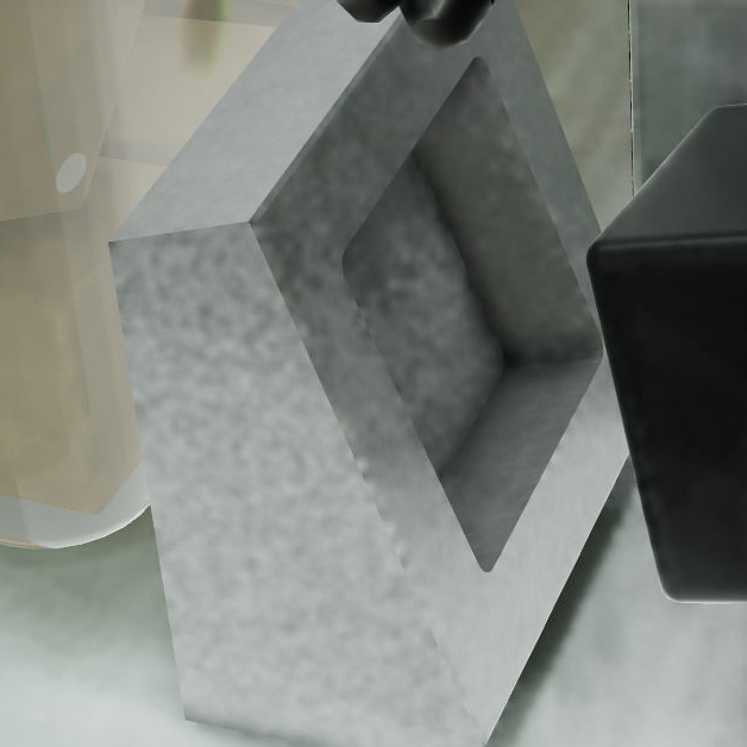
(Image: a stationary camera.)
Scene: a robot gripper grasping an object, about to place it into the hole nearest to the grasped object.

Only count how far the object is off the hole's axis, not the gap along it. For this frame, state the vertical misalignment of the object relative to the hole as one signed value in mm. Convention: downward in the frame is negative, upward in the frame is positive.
-11.5 mm
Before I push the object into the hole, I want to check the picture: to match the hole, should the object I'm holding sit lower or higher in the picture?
higher
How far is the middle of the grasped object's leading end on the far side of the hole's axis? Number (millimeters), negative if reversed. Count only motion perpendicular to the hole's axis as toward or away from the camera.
9.1
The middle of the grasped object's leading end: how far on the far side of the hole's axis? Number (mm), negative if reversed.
9.1
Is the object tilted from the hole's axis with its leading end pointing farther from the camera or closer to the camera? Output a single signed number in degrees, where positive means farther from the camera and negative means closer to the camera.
-2.7
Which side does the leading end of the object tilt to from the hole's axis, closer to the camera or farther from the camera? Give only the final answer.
closer
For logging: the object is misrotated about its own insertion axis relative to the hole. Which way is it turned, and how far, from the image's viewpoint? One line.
clockwise 10.2 degrees
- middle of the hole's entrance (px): [483, 310]
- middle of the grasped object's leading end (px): [682, 348]
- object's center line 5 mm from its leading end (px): [708, 347]
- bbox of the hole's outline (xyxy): [338, 41, 606, 591]
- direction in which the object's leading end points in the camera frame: [-0.89, 0.04, 0.45]
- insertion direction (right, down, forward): [-0.86, 0.10, 0.49]
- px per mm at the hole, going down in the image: 5.3
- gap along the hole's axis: 35.7 mm
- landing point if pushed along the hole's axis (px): [511, 367]
